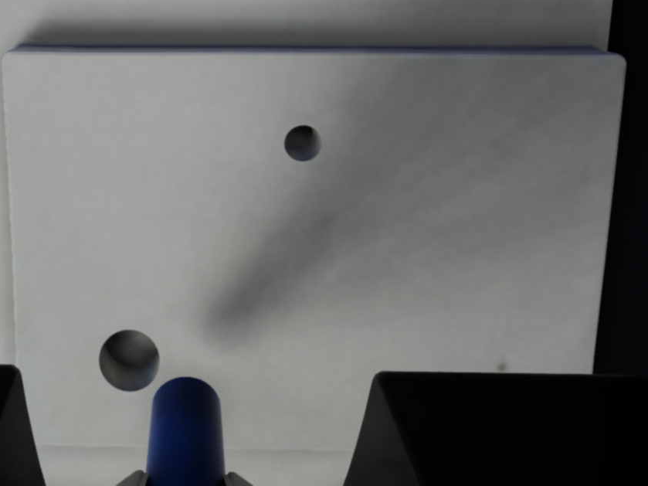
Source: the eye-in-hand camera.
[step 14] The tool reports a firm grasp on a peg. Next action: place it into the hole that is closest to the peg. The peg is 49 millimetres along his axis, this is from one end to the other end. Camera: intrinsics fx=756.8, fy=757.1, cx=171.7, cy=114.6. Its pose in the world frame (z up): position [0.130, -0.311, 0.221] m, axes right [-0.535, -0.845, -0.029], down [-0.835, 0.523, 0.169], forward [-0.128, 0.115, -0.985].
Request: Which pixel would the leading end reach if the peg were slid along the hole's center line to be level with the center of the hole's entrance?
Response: [187, 362]

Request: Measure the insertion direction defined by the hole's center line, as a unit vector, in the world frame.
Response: [0.00, 0.00, -1.00]

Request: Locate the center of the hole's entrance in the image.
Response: [128, 360]

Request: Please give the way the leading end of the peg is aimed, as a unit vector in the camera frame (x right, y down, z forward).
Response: [0.02, -0.16, 0.99]

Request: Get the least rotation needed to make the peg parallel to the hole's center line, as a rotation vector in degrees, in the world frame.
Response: [0, 0, 0]

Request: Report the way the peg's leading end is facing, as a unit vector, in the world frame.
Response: [0.00, 0.01, -1.00]

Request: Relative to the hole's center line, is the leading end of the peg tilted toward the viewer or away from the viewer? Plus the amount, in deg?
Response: 0°

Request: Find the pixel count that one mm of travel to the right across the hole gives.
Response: 3.8

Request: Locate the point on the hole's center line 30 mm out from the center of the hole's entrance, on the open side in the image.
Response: [116, 427]

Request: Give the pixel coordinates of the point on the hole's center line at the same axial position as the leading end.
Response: [120, 405]

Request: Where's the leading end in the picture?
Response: [186, 406]

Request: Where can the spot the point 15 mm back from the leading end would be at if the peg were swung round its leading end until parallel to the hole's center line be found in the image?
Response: [185, 445]

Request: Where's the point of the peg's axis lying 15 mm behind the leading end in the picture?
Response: [185, 444]
